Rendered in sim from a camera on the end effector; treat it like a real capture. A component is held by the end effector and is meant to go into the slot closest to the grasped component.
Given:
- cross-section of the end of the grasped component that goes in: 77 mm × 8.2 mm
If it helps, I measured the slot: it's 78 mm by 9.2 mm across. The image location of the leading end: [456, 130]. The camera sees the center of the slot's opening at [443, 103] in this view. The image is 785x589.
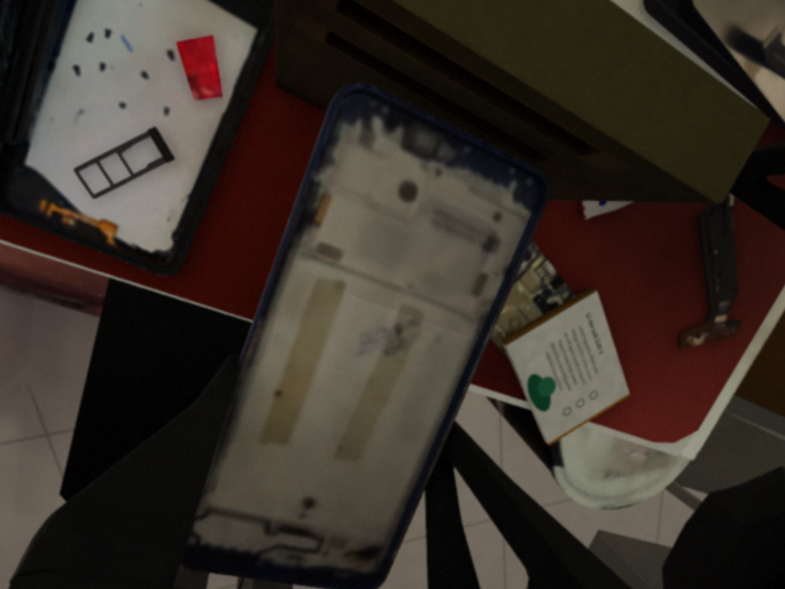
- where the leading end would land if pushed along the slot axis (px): [463, 114]
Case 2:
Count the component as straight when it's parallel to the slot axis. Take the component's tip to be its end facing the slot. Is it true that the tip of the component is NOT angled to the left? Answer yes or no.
no
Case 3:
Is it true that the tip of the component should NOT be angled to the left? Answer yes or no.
yes
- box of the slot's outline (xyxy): [324, 29, 553, 162]
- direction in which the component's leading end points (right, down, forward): [0.36, -0.93, -0.12]
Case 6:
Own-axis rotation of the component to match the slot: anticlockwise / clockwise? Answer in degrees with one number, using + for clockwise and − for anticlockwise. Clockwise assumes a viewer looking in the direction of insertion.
-1
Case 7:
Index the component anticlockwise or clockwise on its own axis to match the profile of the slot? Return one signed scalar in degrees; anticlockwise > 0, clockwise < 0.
1
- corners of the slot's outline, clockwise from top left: [328, 29], [553, 159], [535, 162], [324, 41]
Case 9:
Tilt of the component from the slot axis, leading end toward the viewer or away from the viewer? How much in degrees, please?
away, 2°
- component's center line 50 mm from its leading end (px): [396, 281]
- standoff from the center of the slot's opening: 5 mm
